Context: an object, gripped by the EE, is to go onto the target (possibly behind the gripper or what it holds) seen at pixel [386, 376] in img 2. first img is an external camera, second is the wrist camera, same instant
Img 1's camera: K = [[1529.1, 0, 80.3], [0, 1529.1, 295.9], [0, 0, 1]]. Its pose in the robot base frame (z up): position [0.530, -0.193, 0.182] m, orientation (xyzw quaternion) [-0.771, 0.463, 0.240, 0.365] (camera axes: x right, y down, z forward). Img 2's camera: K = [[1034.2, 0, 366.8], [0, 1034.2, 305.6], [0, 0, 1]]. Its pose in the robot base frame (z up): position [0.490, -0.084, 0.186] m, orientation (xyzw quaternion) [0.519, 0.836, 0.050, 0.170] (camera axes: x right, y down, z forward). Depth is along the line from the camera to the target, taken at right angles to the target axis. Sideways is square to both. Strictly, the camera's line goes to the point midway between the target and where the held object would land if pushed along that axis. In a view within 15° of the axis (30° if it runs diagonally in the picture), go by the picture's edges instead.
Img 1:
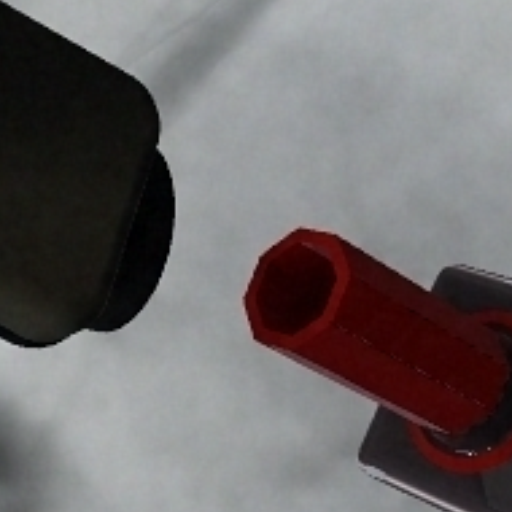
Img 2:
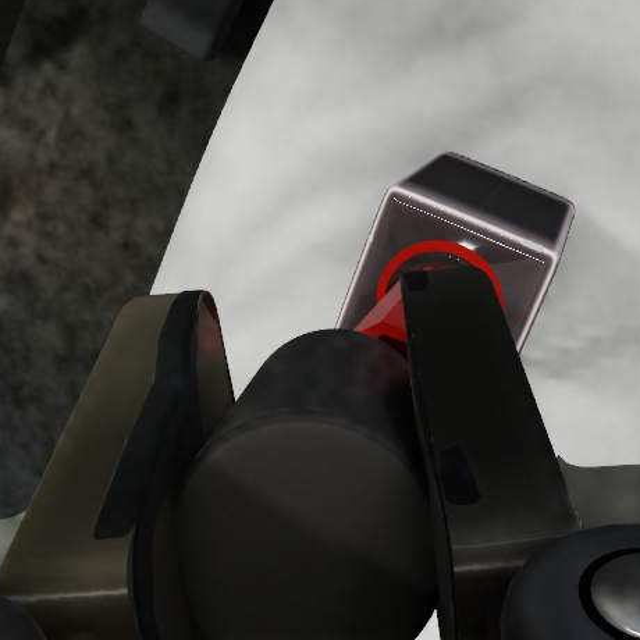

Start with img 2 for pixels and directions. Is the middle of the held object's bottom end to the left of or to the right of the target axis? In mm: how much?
Right, 0.2 mm
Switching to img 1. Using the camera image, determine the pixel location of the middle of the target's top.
(295, 287)
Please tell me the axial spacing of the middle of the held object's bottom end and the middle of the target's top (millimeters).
22.8 mm
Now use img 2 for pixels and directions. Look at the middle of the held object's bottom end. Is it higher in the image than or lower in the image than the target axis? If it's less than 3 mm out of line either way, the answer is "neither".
Higher
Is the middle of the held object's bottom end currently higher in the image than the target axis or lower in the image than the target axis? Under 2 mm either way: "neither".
Higher
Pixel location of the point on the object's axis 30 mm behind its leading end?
(311, 526)
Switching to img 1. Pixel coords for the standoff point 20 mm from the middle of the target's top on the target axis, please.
(153, 208)
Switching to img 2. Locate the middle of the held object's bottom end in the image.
(336, 419)
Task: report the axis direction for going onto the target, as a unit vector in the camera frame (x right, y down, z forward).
[0.23, -0.26, 0.94]
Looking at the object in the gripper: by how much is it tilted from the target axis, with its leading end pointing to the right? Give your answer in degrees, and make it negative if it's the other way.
-12
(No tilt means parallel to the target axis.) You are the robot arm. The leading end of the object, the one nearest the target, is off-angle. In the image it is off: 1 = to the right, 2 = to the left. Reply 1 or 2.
2
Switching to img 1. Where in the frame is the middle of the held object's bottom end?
(121, 235)
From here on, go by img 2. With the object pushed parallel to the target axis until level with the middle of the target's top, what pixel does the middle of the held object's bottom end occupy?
(389, 345)
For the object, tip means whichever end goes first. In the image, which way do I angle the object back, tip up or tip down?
Tip up
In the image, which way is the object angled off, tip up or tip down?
Tip down
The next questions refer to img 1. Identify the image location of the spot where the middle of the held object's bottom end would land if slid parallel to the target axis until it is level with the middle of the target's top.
(287, 323)
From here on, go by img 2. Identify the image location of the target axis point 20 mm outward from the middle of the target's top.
(342, 443)
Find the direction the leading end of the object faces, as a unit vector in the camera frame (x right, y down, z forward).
[0.02, -0.12, 0.99]
